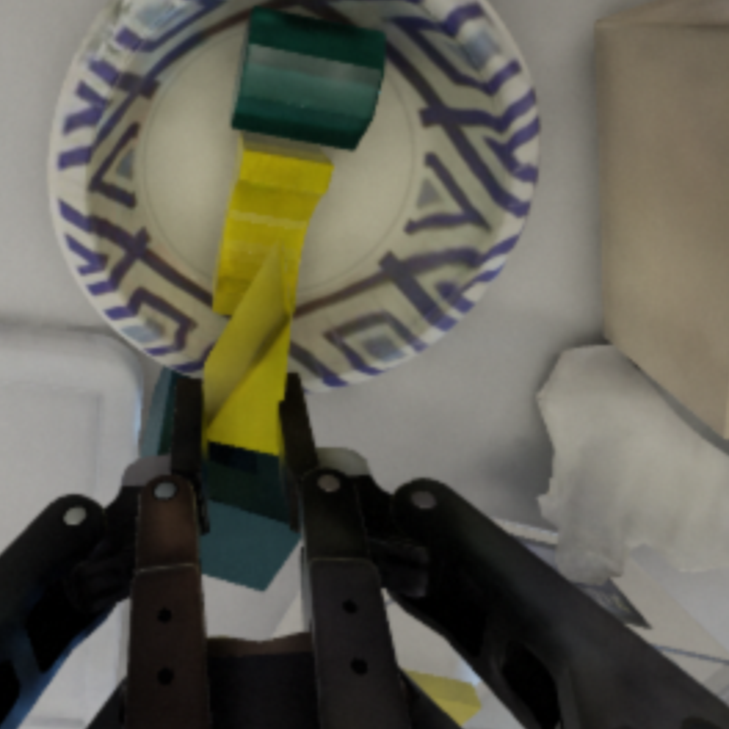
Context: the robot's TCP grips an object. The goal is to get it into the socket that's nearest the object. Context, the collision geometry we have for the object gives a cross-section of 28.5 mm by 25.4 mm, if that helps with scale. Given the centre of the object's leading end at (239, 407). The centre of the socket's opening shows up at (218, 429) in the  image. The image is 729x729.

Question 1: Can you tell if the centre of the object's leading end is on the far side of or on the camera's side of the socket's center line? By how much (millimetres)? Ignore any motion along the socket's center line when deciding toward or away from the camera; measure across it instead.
8.2 mm to the camera's side

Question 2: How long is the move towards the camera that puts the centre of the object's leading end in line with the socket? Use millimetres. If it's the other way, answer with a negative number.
-8.2

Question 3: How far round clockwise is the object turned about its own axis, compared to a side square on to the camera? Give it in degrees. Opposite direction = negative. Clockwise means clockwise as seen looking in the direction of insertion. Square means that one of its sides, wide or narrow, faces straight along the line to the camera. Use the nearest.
-31

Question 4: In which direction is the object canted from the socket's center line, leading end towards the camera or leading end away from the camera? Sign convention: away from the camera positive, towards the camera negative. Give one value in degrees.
15

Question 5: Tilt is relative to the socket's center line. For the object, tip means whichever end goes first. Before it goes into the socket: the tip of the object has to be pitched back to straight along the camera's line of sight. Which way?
Toward the lens

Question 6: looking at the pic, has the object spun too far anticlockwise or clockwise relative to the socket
anticlockwise

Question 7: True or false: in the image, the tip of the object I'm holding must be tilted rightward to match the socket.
True

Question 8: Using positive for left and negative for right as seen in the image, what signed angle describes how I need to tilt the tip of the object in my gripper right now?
-5°

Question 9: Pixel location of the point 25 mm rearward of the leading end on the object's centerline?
(271, 362)

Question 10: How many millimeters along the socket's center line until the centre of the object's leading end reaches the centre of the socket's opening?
18.3 mm

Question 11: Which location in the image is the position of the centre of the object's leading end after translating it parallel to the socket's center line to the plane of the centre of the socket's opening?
(218, 447)

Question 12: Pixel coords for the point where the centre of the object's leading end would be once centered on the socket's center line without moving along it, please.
(238, 391)
